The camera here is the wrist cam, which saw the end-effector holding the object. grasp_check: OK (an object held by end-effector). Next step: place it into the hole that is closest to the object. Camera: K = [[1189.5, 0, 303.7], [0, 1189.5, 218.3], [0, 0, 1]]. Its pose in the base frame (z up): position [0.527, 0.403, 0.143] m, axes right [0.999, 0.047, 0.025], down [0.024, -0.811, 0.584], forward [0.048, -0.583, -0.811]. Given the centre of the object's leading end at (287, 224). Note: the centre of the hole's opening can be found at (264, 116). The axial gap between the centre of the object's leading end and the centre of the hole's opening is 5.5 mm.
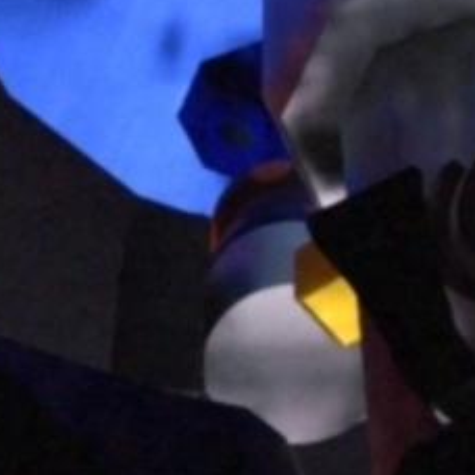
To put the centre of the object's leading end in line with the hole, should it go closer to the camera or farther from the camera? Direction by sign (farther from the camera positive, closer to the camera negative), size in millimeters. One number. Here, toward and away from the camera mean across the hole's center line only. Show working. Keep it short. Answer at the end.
Leading end at (287, 224), hole at (264, 116)
Gap along the axis ≈ 5.5 mm
Pushed straight in, it lands at (286, 198)
Its miss has a component of 81.5 px farther from the camera
Scale that way ≈ 7.09 px/mm
Offset = 81.5 / 7.09 = 11.5 mm
Final answer: -11.5
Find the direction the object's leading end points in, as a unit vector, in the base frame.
[-0.01, -0.18, -0.98]
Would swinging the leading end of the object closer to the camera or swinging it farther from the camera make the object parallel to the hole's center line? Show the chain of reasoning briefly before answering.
If it were straight, the object would be seen about 36° from end-on
It's seen about 26° from end-on
Its rear end leans 36 - 26 = 10° closer to the camera, so its leading end points farther from the camera
Final answer: Closer
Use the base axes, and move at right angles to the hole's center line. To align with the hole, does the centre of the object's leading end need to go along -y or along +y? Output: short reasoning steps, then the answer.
Move right ≈ -2.6 mm, along [1.00, 0.04, 0.00]
Move farther from the camera ≈ -11.5 mm, along [0.04, -1.00, 0.00]
y: -2.6 × 0.04 + -11.5 × -1.0 = 11.4 mm
Final answer: +y
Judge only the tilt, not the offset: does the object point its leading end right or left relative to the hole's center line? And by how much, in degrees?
1 degree left
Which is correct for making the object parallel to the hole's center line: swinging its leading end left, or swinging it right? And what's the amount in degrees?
1 degree right
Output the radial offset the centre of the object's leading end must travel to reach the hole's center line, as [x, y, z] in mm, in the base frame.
[-3.0, 11.4, 0.0]
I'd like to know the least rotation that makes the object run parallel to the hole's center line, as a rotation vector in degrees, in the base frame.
[10, 0, 0]
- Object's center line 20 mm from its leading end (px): (292, 309)
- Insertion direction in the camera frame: [-0.02, -0.58, 0.81]
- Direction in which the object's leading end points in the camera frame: [-0.04, -0.43, 0.90]
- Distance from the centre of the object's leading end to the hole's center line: 11.8 mm
